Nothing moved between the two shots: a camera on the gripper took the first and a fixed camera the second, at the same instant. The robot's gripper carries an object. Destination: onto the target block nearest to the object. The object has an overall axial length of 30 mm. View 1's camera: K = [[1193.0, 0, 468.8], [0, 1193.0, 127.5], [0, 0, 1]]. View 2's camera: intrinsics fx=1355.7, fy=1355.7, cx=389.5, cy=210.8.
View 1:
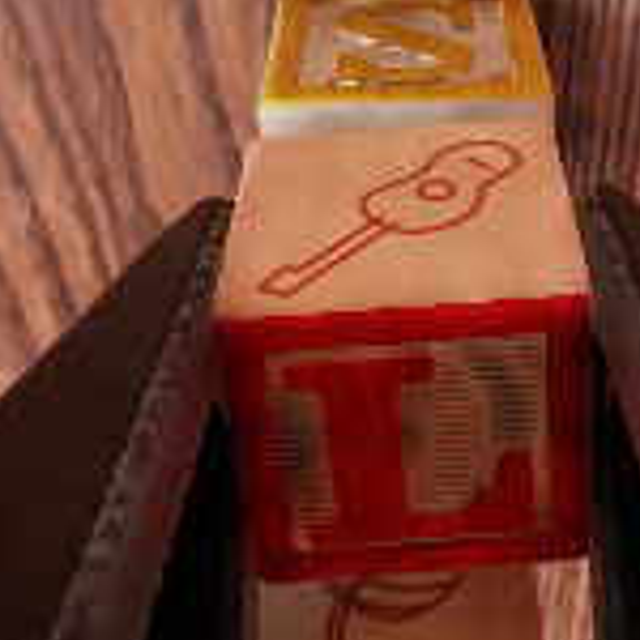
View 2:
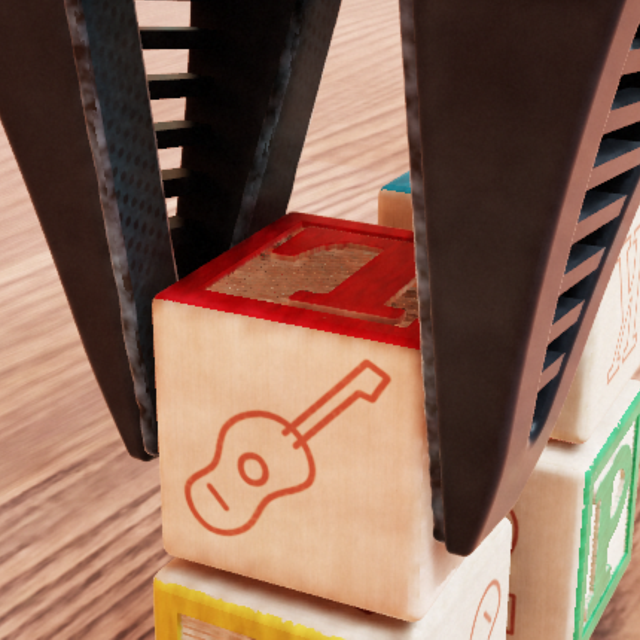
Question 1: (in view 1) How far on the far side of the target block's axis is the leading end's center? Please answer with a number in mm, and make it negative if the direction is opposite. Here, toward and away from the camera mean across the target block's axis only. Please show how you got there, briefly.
View 1: leading end at (409, 248), target block at (410, 225)
View 2: leading end at (347, 520), target block at (339, 542)
Let g be the gap along the axis, d the offset away from view 1's camera, and s the offset to the right in view 1
s ≈ -0.2 mm
In view 1 it looks 2.4 mm out along the axis: 0.56 g + 0.83 d = 2.4
In view 2 it looks 2.3 mm out along the axis: 0.85 g + 0.46 d + 0.25 s = 2.3
Solving: g = 1.9 mm, d = 1.6 mm
Answer: +1.6
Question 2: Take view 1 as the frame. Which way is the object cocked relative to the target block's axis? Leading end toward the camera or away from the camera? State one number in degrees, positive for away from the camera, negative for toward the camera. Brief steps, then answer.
If it were straight, the object would be seen about 35° from end-on
It's seen about 34° from end-on
Its tail end leans 35 - 34 = 1° toward the camera, so its leading end points away from the camera
Answer: +1
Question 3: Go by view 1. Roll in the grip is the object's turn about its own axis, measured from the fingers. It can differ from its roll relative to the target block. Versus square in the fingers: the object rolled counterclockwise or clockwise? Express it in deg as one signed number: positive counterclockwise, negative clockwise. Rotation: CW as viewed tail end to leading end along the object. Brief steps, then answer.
Across its leading end, its midline runs from (266, 259) to (552, 238)
Square in the fingers, that would run from (265, 254) to (552, 243)
So it's rolled about 2° counterclockwise
Answer: +2
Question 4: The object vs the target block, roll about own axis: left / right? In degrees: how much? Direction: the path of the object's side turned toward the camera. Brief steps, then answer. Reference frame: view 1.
Across its leading end, its midline runs from (266, 259) to (552, 238)
Matched to the target block, that would run from (265, 253) to (552, 243)
So it's rolled about 3° left
Answer: Left, 3 degrees
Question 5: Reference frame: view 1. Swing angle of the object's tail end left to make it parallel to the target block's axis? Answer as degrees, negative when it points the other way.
0
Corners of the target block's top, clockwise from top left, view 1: (254, 103), (557, 95), (548, 332), (278, 343)
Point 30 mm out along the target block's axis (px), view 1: (415, 428)
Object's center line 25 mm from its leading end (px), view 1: (413, 412)
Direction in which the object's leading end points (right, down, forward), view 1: [-0.06, -0.47, 0.88]
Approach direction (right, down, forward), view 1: [-0.06, -0.49, 0.87]
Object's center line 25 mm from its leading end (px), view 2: (348, 311)
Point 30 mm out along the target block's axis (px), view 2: (342, 287)
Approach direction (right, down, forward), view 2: [-0.02, 0.95, 0.31]
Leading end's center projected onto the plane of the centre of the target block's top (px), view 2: (347, 536)
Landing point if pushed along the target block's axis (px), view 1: (409, 238)
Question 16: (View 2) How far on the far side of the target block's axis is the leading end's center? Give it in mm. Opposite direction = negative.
+1.3
